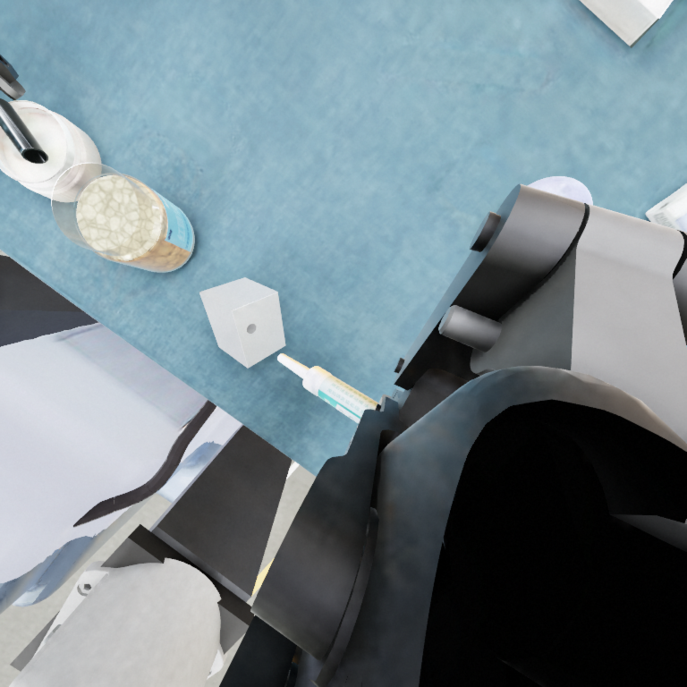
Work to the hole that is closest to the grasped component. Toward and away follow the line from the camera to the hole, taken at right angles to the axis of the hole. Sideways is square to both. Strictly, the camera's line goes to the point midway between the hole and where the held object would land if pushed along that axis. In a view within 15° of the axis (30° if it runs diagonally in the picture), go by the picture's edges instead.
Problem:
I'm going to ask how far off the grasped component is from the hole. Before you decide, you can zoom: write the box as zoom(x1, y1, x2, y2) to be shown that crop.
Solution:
zoom(210, 300, 310, 400)
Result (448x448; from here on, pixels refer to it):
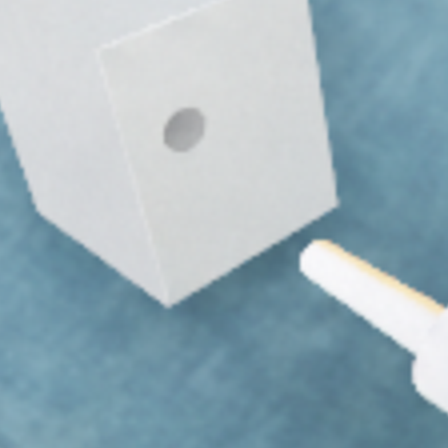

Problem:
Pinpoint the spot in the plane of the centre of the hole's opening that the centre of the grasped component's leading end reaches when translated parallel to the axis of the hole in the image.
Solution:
(166,164)

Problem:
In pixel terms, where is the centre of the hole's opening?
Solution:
(185,129)

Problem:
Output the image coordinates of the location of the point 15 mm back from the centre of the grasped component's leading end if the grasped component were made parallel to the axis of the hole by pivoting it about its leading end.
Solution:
(382,299)

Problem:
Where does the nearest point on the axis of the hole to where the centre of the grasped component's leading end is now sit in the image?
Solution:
(335,219)

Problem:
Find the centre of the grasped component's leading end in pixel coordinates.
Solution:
(315,257)

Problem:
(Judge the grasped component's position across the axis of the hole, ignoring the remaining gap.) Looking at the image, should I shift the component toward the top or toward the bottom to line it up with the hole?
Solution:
Shift it toward the top of the image.

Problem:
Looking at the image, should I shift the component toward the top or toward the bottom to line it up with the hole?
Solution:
Shift it toward the top of the image.

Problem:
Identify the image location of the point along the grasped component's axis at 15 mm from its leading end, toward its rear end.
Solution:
(381,299)

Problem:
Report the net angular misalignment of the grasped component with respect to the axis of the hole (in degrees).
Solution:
0.8
